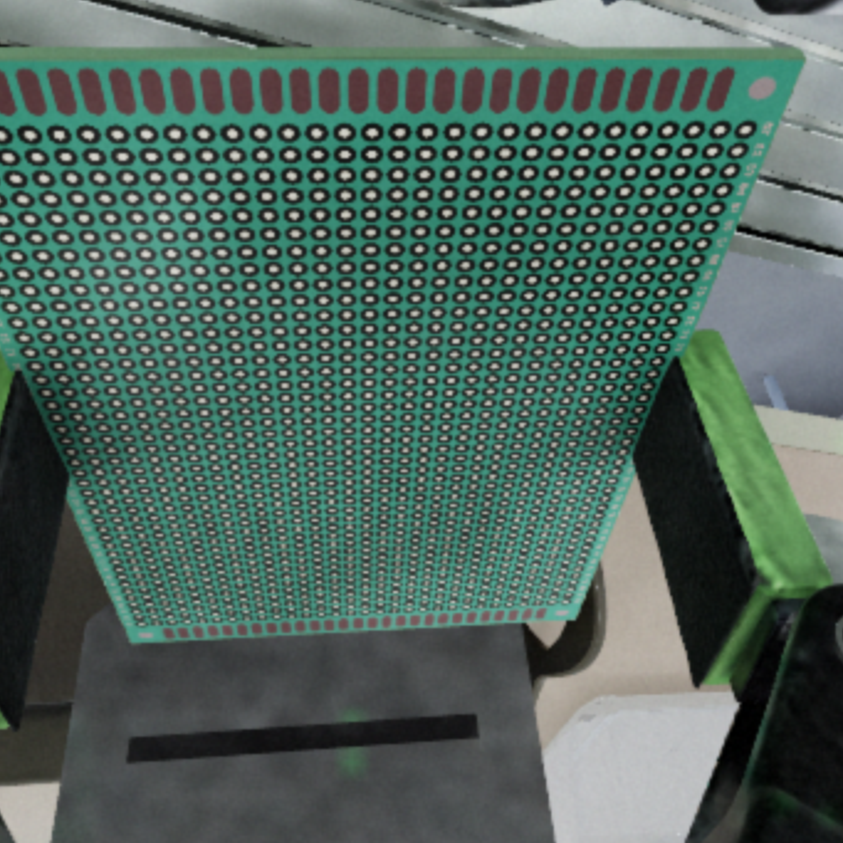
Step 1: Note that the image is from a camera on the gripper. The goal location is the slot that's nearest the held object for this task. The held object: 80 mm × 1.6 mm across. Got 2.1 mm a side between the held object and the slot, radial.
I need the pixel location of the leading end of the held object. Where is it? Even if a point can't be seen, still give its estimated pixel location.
(357, 627)

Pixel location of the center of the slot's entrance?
(305, 737)

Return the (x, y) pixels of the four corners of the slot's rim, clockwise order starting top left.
(129, 737), (476, 713), (479, 737), (126, 763)

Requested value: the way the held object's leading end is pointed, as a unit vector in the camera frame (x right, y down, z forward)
[-0.05, 0.66, 0.75]

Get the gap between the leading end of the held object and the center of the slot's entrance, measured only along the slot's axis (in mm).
75.1 mm

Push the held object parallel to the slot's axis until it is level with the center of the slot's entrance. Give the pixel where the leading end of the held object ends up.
(361, 759)

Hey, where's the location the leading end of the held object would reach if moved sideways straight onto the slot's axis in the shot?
(284, 600)

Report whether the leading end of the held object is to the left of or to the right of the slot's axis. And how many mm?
Right, 12.7 mm

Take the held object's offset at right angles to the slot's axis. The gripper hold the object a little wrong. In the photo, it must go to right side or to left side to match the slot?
Left side

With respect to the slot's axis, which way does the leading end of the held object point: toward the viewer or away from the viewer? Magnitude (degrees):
Away, 1°

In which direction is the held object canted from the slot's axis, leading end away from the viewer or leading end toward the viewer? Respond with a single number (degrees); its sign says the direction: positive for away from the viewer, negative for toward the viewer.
+1

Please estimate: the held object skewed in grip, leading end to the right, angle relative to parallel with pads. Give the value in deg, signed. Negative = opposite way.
0

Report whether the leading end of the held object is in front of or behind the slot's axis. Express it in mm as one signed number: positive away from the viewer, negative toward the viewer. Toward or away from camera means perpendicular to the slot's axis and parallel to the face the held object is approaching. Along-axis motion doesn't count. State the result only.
-7.0

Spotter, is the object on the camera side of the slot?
Yes

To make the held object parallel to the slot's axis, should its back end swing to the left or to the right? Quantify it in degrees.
Left, 1°

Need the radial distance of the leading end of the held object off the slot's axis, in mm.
14.5 mm
